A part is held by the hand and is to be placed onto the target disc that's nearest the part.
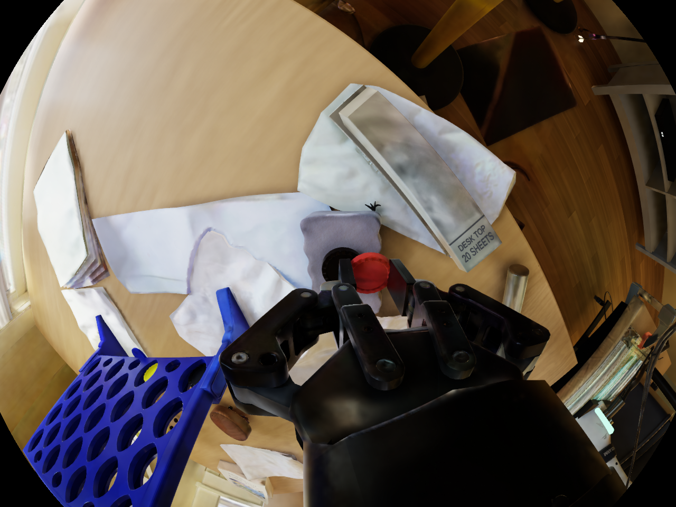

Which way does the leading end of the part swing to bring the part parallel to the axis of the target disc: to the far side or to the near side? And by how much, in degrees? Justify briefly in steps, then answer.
Leading end at [369, 271]
10 mm back along its center line: [371, 280]
If it were straight, that would be at [370, 278]
The difference has a component of 2.4 px to the far side
At about 1.35 px/mm, that's 2.4 / 1.35 = 1.8 mm
Its tail end leans asin(1.8 / 10) = 10° that way, so its leading end points to the near side
=> far side, 10°
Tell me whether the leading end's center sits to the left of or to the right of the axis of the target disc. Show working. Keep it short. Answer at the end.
Leading end at [369, 271], target disc at [343, 271]
Gap along the axis ≈ 5.2 mm
Pushed straight on, it lands at [368, 267]
Its miss has a component of 25.0 px right
Scale that way ≈ 1.42 px/mm
Offset = 25.0 / 1.42 = 17.6 mm
=> right
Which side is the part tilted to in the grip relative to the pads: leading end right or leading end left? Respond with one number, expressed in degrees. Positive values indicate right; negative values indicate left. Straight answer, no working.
0
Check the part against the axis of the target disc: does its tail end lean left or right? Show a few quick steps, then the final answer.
Leading end at [369, 271]
10 mm back along its center line: [371, 280]
If it were straight, that would be at [370, 278]
The difference has a component of 1.4 px right
At about 1.54 px/mm, that's 1.4 / 1.54 = 0.9 mm
Its tail end leans asin(0.9 / 10) = 5° that way, so its leading end points left
=> right
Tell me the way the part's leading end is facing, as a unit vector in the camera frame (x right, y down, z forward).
[-0.06, -0.55, 0.83]
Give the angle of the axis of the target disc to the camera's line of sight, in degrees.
27°
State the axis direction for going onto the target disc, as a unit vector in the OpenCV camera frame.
[0.04, -0.39, 0.92]
